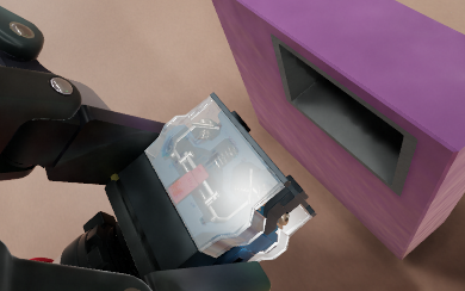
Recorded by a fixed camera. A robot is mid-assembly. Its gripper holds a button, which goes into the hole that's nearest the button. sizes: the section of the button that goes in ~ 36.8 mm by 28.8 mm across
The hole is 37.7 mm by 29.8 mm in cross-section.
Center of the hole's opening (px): (335, 114)
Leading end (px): (268, 150)
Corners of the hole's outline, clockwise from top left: (278, 43), (404, 135), (391, 186), (291, 102)
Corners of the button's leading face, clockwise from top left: (216, 88), (292, 176), (320, 211), (253, 132)
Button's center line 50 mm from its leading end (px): (128, 265)
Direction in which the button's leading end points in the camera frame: [0.76, -0.64, -0.06]
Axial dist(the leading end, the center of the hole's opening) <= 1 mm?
No
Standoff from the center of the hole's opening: 19.0 mm
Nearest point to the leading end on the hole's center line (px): (280, 160)
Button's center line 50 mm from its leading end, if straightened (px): (120, 273)
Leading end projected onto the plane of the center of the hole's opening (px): (322, 106)
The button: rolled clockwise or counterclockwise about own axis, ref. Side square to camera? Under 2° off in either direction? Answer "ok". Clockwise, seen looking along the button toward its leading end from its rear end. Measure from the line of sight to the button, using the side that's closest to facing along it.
Counterclockwise
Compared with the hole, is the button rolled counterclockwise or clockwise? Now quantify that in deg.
Counterclockwise, 3°
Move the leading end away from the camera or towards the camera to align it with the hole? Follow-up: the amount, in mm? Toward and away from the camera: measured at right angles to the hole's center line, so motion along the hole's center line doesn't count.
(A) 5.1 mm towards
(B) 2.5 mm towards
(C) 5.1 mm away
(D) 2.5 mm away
B
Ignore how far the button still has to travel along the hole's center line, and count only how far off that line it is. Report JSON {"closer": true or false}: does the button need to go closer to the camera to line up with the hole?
{"closer": true}
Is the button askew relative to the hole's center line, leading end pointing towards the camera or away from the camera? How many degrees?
Towards, 9°
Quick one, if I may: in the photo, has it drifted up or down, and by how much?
Up, 3.9 mm
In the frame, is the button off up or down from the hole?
up
